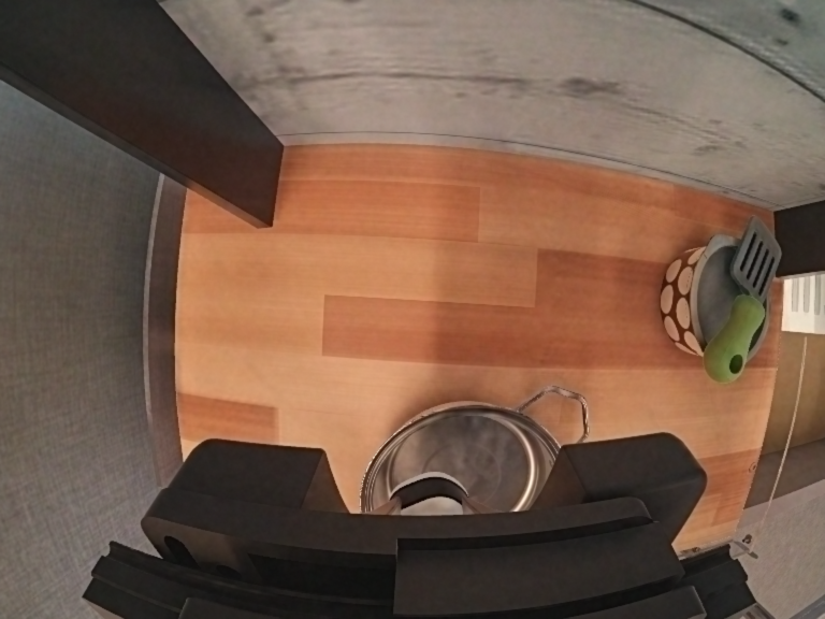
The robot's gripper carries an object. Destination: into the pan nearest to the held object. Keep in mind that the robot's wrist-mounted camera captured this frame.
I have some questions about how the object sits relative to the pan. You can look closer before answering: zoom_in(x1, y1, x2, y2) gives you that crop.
zoom_in(200, 119, 700, 619)
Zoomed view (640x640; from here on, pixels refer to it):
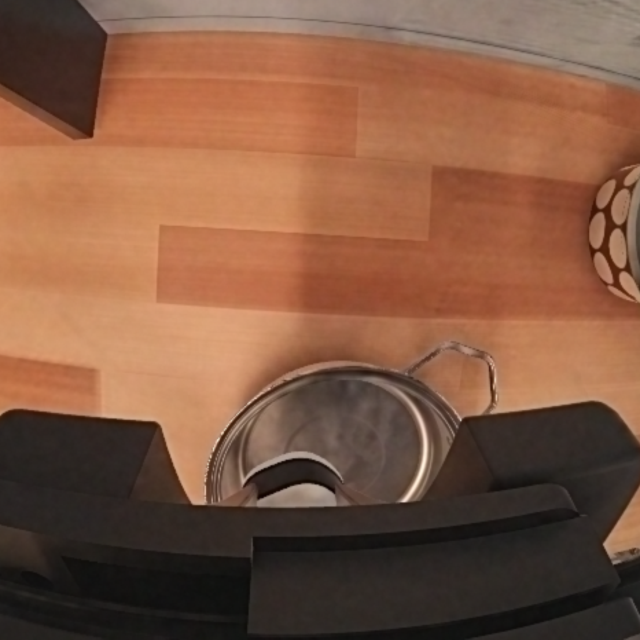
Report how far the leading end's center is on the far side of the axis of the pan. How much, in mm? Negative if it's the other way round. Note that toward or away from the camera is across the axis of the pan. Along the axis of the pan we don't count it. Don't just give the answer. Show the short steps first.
Leading end at (292, 493), pan at (343, 495)
Gap along the axis ≈ 2.0 mm
Pushed straight in, it lands at (292, 491)
Its miss has a component of 12.3 px toward the camera
Scale that way ≈ 2.34 px/mm
Offset = 12.3 / 2.34 = 5.3 mm
Answer: -5.3
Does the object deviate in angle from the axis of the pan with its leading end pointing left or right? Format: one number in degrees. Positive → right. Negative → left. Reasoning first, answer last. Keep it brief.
Leading end at (292, 493)
10 mm back along its center line: (293, 507)
If it were straight, that would be at (293, 509)
The difference has a component of 0.4 px right
At about 3.06 px/mm, that's 0.4 / 3.06 = 0.1 mm
Its tail end leans asin(0.1 / 10) = 1° that way, so its leading end points left
Answer: -1
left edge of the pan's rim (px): (209, 511)
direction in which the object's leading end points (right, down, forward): [0.01, 0.02, 1.00]
